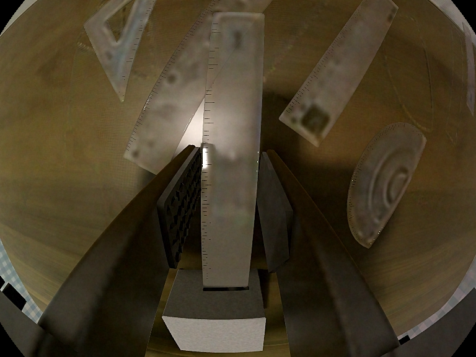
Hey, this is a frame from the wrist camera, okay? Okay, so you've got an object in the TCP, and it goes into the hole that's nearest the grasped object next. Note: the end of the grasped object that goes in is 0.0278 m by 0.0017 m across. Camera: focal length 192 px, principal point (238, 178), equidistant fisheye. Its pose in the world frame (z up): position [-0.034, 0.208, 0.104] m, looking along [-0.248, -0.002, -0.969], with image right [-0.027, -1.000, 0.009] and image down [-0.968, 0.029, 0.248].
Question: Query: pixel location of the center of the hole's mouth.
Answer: (225, 289)
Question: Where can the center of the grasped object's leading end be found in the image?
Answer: (225, 286)
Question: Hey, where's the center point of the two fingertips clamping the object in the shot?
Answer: (229, 172)
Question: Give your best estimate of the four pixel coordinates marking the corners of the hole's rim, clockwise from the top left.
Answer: (203, 287), (249, 286), (249, 290), (202, 291)
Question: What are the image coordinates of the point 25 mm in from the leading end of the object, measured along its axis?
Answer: (226, 254)
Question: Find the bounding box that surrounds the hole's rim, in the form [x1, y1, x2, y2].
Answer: [202, 286, 249, 291]
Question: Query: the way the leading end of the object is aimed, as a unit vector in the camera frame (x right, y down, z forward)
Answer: [-0.05, 0.98, 0.18]
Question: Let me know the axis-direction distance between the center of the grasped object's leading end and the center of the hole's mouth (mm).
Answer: 2.9 mm
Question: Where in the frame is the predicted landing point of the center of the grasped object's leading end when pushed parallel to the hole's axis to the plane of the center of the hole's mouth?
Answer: (225, 289)
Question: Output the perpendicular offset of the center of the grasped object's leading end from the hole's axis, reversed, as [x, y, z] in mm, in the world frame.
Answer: [0.0, -0.1, -0.4]
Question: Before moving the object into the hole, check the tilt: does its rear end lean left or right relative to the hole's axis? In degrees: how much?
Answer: right, 6°
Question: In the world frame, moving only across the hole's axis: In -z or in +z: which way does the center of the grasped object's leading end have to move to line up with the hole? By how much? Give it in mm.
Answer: -z, 0.4 mm
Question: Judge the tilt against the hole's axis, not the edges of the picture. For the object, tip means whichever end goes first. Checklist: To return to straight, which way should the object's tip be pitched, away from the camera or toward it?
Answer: The tip should be pitched 3° away from the camera.
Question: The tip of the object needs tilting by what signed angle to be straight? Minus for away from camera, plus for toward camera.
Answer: -3°
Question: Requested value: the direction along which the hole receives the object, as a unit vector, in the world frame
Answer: [-1.00, -0.02, 0.00]
